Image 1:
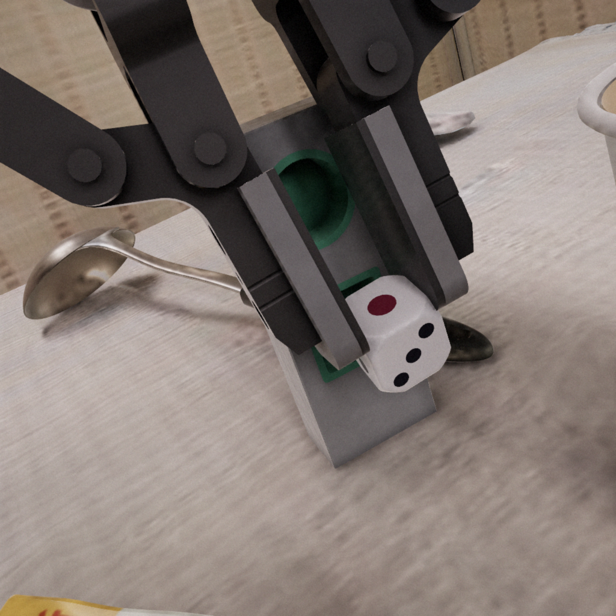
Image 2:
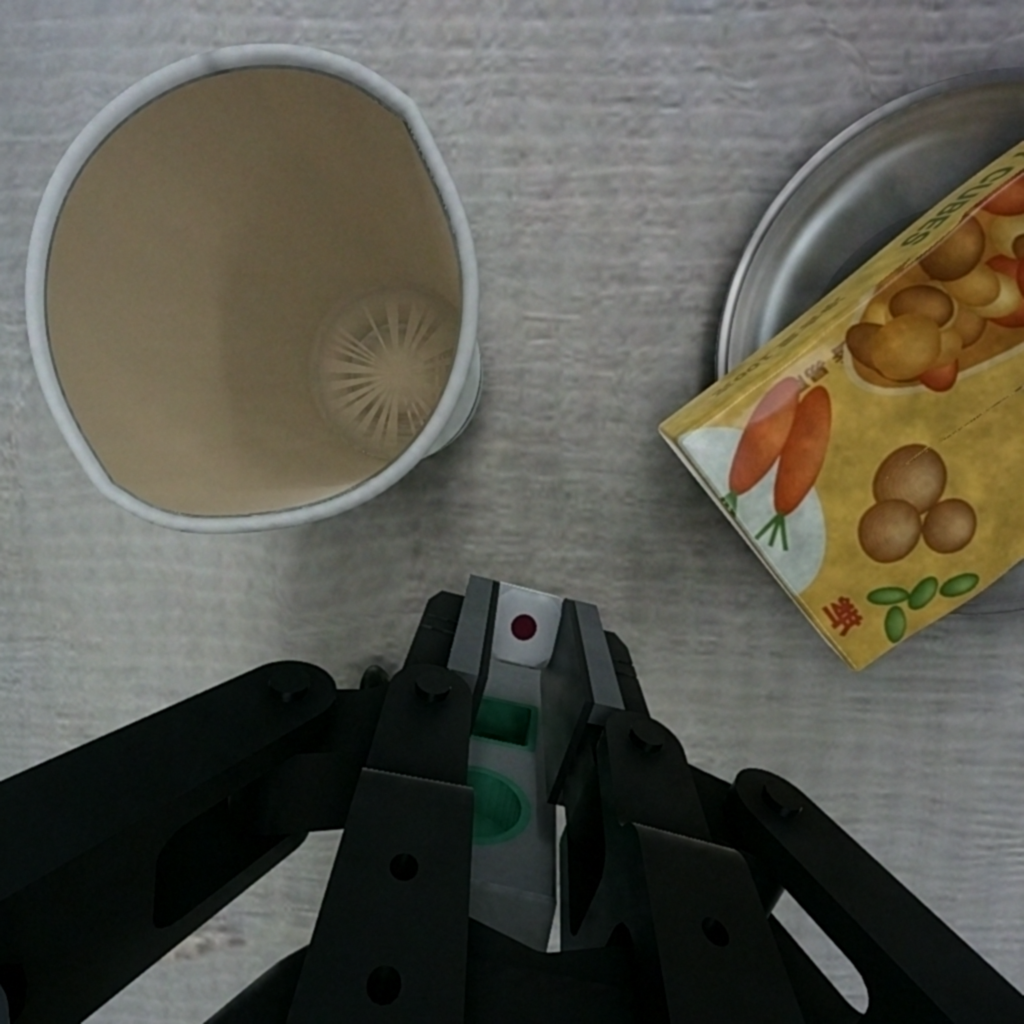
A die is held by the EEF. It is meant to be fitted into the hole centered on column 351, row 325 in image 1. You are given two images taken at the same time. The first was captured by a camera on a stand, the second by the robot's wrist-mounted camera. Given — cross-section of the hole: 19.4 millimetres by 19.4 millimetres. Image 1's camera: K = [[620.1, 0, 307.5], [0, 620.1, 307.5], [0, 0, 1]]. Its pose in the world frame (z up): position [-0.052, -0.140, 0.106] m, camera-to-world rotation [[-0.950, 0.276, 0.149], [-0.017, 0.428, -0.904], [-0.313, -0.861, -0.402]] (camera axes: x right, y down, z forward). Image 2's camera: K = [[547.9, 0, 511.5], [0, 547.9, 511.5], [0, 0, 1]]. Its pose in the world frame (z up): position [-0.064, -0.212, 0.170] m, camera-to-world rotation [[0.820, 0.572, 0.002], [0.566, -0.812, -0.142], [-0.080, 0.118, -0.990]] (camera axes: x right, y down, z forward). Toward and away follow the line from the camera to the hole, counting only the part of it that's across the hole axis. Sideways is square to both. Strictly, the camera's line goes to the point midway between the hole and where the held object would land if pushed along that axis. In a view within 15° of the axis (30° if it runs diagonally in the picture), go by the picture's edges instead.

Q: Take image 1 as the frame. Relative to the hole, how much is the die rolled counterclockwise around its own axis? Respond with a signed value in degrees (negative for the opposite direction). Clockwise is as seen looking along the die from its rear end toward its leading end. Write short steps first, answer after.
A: Across its leading end, its midline runs from [341, 332] to [405, 294]
Matched to the hole, that would run from [340, 329] to [406, 298]
So it's rolled about 8° counterclockwise
=> 8
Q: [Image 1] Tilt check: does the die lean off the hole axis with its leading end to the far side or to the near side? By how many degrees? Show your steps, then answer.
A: If it were straight, the die would be seen about 33° from end-on
It's seen about 43° from end-on
Its rear end leans 43 - 33 = 10° to the far side, so its leading end points to the near side
=> 10° to the near side
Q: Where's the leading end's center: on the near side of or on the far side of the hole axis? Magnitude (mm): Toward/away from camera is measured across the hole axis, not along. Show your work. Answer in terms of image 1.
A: Image 1: leading end at [373, 313], hole at [351, 325]
Image 2: leading end at [511, 657], hole at [492, 718]
Let g be the gap along the axis, d the offset away from image 1's camera, and s the offset downward in image 1
s ≈ -5.1 mm
In image 1 it looks 2.5 mm out along the axis: 0.53 g + 0.85 d + 0.03 s = 2.5
In image 2 it looks 13.9 mm out along the axis: 0.88 g + 0.4 d + 0.26 s = 13.9
Solving: g = 22.2 mm, d = -10.7 mm
=> 10.7 mm to the near side
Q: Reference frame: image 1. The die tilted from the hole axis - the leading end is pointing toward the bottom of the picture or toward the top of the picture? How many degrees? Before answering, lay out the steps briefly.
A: Leading end at [373, 313]
10 mm back along its center line: [397, 338]
If it were straight, that would be at [397, 327]
The difference has a component of 9.0 px toward the bottom of the picture
At about 5.09 px/mm, that's 9.0 / 5.09 = 1.8 mm
Its rear end leans asin(1.8 / 10) = 10° that way, so its leading end points toward the top of the picture
=> 10° up
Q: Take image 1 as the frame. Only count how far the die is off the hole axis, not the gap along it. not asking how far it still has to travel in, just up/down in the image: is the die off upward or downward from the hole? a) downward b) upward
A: b
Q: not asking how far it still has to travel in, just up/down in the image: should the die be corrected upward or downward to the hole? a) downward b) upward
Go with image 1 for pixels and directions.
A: a
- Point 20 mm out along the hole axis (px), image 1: [390, 352]
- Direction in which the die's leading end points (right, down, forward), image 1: [-0.39, -0.49, 0.78]
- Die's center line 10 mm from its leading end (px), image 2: [521, 614]
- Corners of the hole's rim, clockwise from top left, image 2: [462, 694], [531, 708], [527, 747], [448, 730]
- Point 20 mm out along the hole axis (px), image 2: [506, 645]
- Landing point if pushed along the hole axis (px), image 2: [494, 744]
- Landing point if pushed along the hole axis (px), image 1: [330, 287]
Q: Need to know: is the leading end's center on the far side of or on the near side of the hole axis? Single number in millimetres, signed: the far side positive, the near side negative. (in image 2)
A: -11.8
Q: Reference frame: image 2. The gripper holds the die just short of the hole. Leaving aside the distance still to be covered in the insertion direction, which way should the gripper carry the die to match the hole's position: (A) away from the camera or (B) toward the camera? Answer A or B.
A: A
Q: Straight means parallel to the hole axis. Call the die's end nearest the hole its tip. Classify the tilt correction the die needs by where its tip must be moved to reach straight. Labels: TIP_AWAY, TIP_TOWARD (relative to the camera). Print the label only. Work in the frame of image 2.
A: TIP_AWAY
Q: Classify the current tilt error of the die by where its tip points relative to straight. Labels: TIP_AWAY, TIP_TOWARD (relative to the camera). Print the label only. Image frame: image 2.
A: TIP_TOWARD
